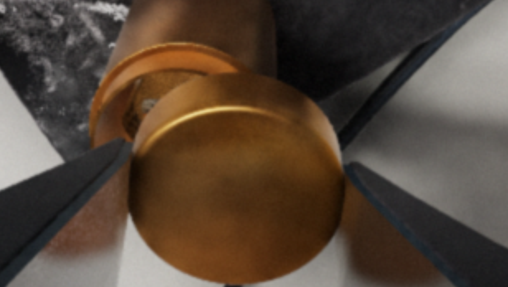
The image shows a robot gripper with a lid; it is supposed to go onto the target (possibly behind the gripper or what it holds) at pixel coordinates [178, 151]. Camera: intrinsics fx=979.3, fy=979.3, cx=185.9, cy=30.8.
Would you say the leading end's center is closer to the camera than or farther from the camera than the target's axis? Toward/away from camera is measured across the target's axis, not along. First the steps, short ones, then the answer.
Leading end at (235, 163), target at (178, 151)
Gap along the axis ≈ 7.1 mm
Pushed straight on, it lands at (237, 143)
Its miss has a component of 15.1 px closer to the camera
Scale that way ≈ 5.31 px/mm
Offset = 15.1 / 5.31 = 2.8 mm
=> closer
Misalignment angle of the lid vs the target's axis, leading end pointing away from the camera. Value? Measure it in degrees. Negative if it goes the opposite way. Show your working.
If it were straight, the lid would be seen about 28° from end-on
It's seen about 33° from end-on
Its tail end leans 33 - 28 = 5° farther from the camera, so its leading end points closer to the camera
=> -5
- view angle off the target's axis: 28 deg
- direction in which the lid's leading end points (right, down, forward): [0.06, -0.43, 0.90]
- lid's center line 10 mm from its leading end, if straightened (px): (233, 194)
